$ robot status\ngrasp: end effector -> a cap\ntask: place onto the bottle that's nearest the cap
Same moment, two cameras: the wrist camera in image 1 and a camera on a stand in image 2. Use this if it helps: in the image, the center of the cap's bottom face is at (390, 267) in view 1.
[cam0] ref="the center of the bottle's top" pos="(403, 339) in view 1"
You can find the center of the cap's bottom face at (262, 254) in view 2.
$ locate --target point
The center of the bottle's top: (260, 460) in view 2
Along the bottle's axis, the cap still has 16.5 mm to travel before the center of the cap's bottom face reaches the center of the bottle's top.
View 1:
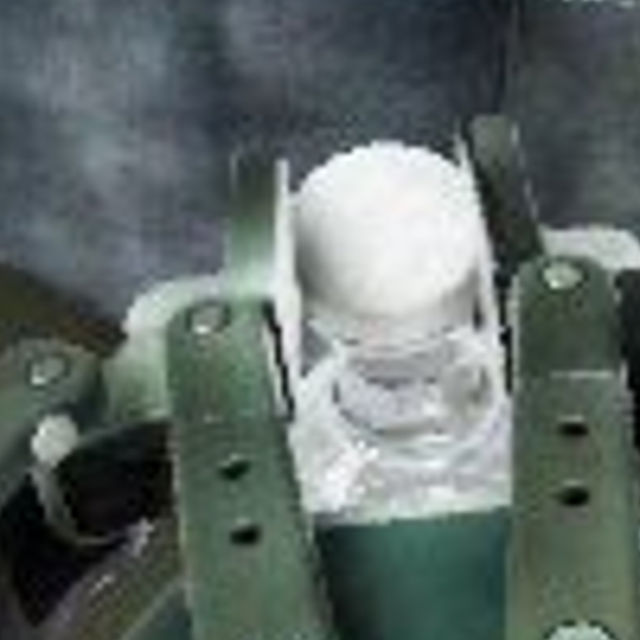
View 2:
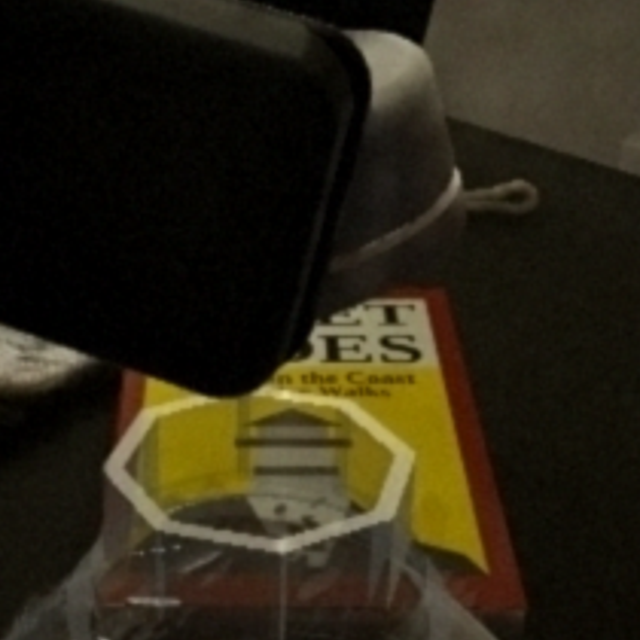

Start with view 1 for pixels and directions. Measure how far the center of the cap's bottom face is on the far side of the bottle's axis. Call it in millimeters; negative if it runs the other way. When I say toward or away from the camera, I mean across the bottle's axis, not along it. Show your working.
View 1: lower end at (390, 267), bottle at (403, 339)
View 2: lower end at (262, 254), bottle at (260, 460)
Let g be the gap along the axis, d the offset away from view 1's camera, and s the offset to the right in view 1
s ≈ -0.3 mm
In view 1 it looks 10.5 mm out along the axis: 0.65 g + 0.76 d = 10.5
In view 2 it looks 14.2 mm out along the axis: 0.85 g - 0.12 d - 0.51 s = 14.2
Solving: g = 16.5 mm, d = -0.3 mm
Answer: -0.3
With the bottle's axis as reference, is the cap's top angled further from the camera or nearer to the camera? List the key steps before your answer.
If it were straight, the cap would be seen about 43° from end-on
It's seen about 28° from end-on
Its top leans 43 - 28 = 15° nearer to the camera, so its lower end points further from the camera
Answer: Nearer
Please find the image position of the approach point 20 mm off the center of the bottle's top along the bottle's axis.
(389, 249)
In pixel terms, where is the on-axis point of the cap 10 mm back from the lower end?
(384, 233)
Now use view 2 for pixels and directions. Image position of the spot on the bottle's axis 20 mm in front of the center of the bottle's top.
(265, 209)
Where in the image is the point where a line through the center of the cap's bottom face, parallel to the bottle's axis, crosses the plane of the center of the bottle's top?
(258, 458)
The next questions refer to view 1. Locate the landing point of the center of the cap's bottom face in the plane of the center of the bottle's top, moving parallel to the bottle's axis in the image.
(401, 341)
